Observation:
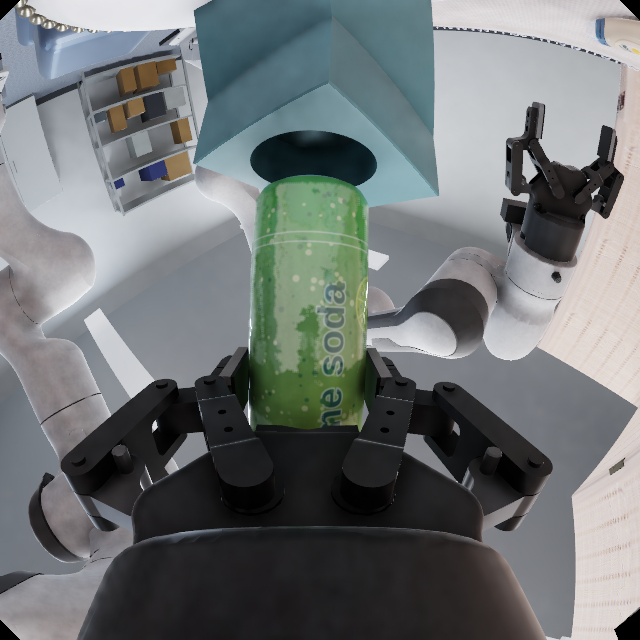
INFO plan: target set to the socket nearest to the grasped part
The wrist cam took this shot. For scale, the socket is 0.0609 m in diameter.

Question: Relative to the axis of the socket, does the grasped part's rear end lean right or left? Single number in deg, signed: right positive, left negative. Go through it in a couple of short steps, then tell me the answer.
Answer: Leading end at (312, 194)
50 mm back along its center line: (308, 292)
If it were straight, that would be at (307, 291)
The difference has a component of 1.5 px right
At about 2.09 px/mm, that's 1.5 / 2.09 = 0.7 mm
Its rear end leans asin(0.7 / 50) = 1° that way, so its leading end points left
Answer: 1

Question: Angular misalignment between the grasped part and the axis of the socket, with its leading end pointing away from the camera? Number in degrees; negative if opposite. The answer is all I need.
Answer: 0

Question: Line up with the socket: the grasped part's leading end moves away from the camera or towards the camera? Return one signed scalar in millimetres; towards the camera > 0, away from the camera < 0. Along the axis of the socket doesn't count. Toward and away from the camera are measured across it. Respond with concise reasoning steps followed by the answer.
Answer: Leading end at (312, 194), socket at (313, 166)
Gap along the axis ≈ 10.5 mm
Pushed straight in, it lands at (313, 176)
Its miss has a component of 10.5 px away from the camera
Scale that way ≈ 0.92 px/mm
Offset = 10.5 / 0.92 = 11.4 mm
Answer: 11.4

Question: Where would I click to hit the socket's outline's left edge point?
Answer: (250, 165)

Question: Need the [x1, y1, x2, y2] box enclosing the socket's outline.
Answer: [250, 130, 377, 191]

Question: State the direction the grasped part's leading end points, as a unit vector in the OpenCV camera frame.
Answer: [0.03, -1.00, 0.00]

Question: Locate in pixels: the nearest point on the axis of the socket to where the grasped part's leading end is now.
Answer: (312, 185)
